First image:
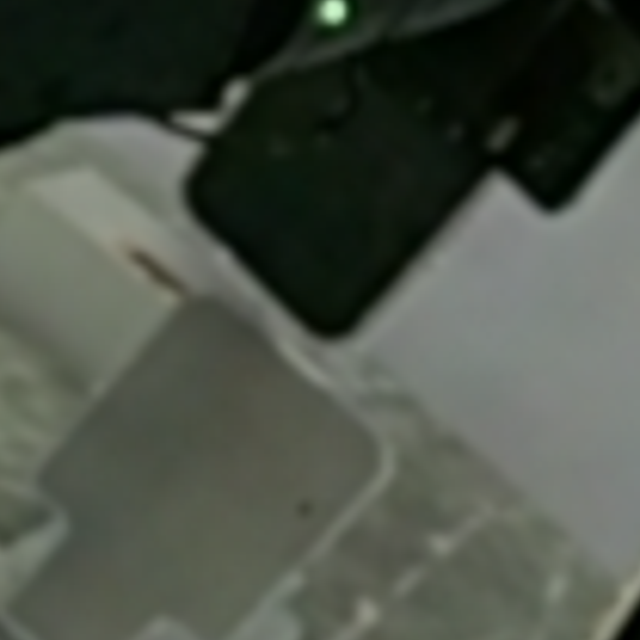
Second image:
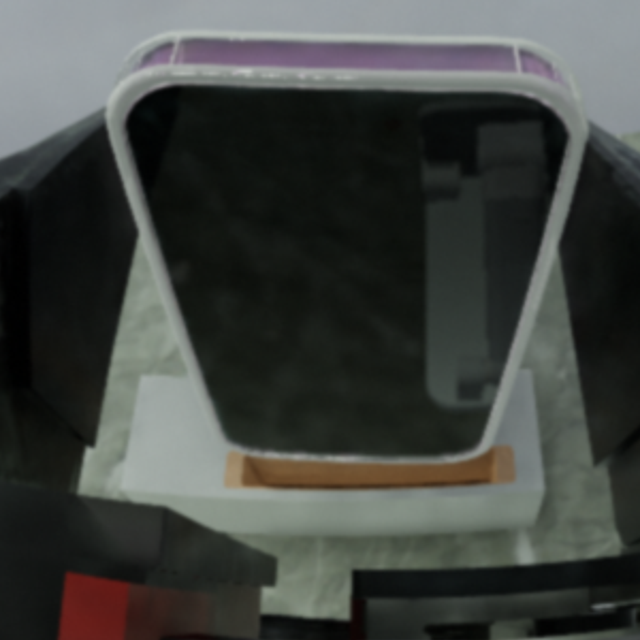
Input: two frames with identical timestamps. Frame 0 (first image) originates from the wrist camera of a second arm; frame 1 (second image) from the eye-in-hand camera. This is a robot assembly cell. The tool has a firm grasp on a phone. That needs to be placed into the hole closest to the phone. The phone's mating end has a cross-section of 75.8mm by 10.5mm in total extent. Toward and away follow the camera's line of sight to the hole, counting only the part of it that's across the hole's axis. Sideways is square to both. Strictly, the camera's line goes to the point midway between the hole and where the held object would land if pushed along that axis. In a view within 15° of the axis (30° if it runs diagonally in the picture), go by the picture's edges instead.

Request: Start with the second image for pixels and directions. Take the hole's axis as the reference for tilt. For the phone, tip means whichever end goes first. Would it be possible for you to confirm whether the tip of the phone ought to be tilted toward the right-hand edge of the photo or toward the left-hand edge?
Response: It ought to be tilted toward the right-hand edge.
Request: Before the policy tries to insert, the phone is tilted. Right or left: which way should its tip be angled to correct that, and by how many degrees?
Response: Right, 5 degrees
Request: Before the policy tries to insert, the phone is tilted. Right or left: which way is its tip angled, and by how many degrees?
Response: Left, 5 degrees
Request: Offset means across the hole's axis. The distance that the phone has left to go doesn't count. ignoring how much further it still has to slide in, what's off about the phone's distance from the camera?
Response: it's too far
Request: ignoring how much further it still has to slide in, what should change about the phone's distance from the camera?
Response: make it closer
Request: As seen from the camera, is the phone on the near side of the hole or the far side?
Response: far
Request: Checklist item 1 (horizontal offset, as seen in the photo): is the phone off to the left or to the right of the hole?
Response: Left
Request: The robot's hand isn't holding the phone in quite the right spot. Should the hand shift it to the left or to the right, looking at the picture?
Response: It should shift it to the right.
